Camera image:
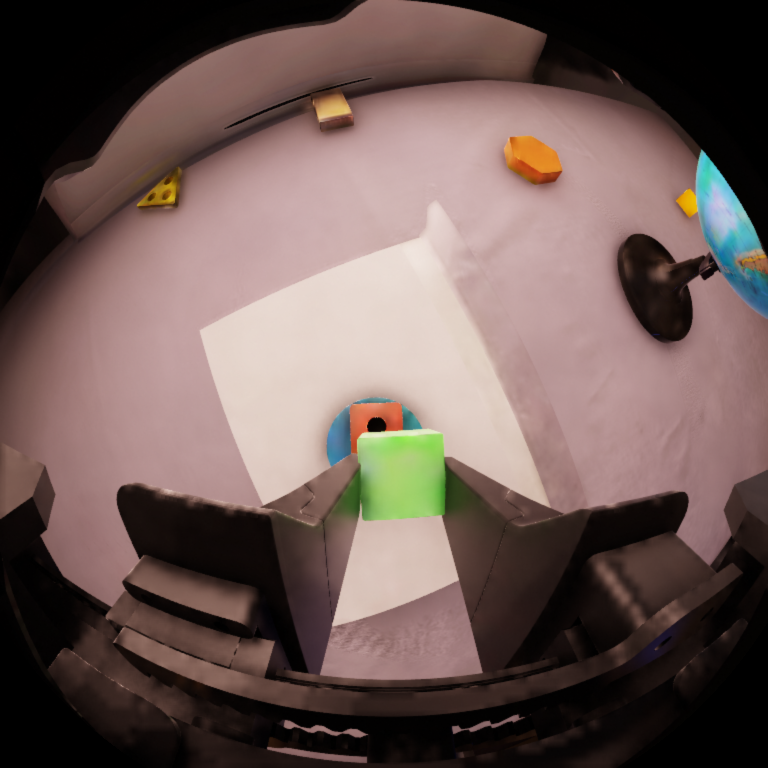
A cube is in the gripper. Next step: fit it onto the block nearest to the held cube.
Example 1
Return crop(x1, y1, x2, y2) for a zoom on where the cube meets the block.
crop(280, 340, 480, 540)
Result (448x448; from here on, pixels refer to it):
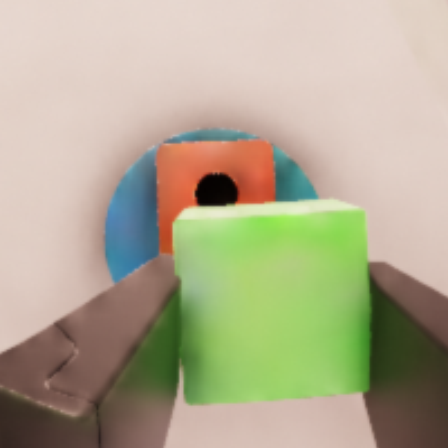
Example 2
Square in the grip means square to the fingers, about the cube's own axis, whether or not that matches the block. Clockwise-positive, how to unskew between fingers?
+6°
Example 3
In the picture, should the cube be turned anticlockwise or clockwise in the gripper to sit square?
clockwise
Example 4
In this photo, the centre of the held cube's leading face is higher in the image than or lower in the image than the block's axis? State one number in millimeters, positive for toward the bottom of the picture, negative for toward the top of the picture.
4.4
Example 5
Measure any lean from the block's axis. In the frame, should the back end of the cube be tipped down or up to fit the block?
up
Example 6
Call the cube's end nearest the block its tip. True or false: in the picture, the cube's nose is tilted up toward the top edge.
True
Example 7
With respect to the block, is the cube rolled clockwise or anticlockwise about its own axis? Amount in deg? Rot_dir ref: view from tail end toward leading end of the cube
1 degree anticlockwise
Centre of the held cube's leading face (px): x=264, y=279
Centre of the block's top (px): x=218, y=240
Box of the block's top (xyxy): [154, 138, 281, 339]
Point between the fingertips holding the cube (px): x=256, y=290
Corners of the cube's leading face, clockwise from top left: x=182, y=207, x=335, y=198, x=342, y=346, x=192, y=356
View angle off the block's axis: 5 degrees
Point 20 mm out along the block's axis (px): x=218, y=249
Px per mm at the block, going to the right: 4.6
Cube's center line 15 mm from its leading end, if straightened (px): x=270, y=292
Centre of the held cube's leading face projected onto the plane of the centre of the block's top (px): x=255, y=260
